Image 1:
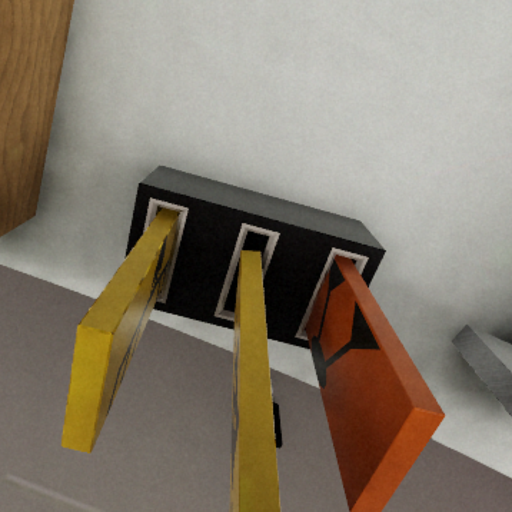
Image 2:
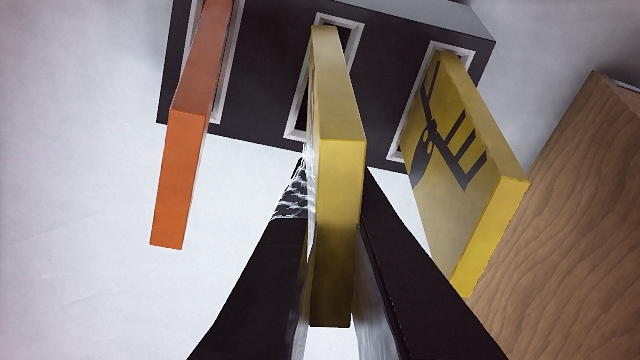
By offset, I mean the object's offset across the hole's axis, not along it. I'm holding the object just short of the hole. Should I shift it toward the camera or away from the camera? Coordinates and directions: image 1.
I should shift it toward the camera.

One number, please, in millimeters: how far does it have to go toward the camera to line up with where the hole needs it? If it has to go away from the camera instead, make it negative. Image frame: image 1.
+2.1 mm

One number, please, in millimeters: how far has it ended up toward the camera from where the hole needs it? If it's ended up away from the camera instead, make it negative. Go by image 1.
-2.1 mm

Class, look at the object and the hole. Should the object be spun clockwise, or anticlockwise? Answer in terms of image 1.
clockwise

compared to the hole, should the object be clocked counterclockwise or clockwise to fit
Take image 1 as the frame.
clockwise

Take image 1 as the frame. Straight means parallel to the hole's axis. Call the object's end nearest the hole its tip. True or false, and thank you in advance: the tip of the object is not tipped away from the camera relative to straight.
True
